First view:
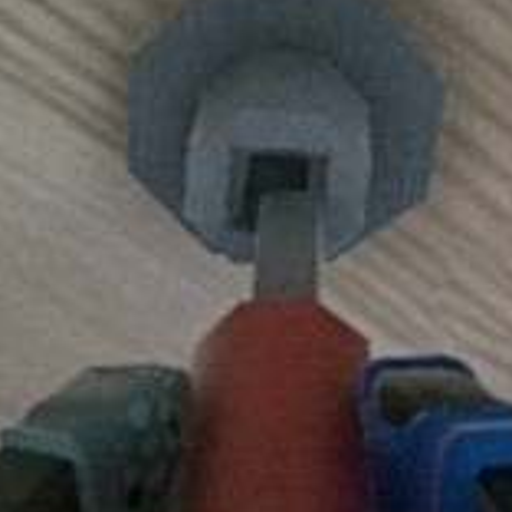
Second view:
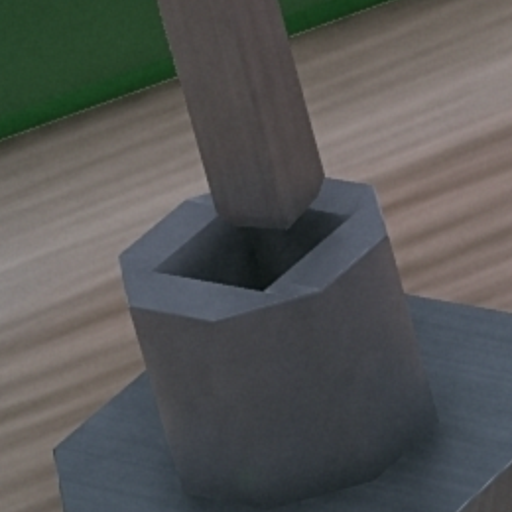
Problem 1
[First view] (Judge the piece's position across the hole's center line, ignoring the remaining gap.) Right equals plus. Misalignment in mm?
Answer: 3 mm
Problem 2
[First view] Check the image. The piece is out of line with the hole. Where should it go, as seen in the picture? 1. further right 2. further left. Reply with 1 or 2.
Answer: 2
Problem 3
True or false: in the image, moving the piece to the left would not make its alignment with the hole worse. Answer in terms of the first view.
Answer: True
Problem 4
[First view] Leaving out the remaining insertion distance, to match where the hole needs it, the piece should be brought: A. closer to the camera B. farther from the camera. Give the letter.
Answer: A
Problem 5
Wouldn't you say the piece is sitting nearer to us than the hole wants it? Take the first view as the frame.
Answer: No
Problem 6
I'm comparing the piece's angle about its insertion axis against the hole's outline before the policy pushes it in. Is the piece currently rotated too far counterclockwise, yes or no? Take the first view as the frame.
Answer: Yes.
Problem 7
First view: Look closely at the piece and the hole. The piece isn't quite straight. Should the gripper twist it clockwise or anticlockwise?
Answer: clockwise
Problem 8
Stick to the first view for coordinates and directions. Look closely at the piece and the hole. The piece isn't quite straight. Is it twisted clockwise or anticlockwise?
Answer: anticlockwise
